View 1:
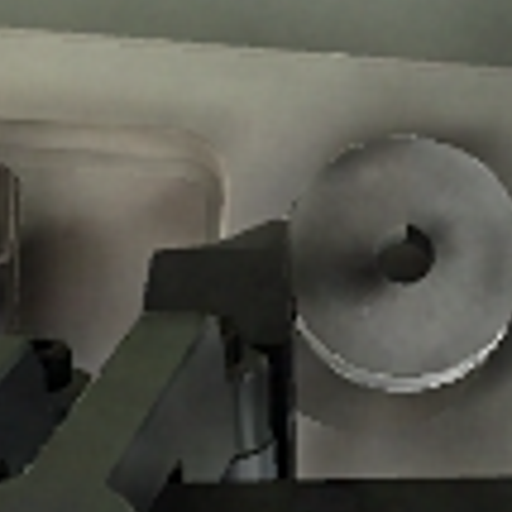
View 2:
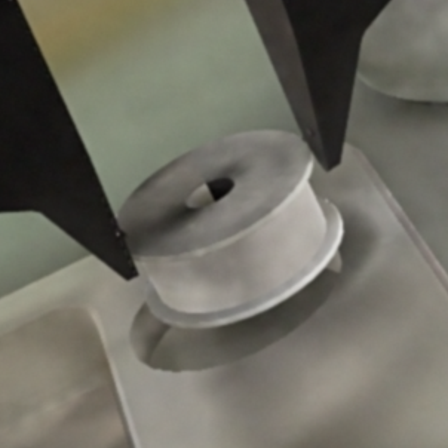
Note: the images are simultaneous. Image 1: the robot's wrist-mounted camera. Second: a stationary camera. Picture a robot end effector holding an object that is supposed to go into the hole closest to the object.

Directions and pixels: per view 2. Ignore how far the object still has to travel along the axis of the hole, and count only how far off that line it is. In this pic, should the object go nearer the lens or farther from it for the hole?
Nearer
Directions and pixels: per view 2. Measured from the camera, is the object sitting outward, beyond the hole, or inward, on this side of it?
Outward
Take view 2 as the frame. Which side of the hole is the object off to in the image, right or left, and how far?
Right, 3 mm
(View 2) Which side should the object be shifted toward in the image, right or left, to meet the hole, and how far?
Left, 3 mm
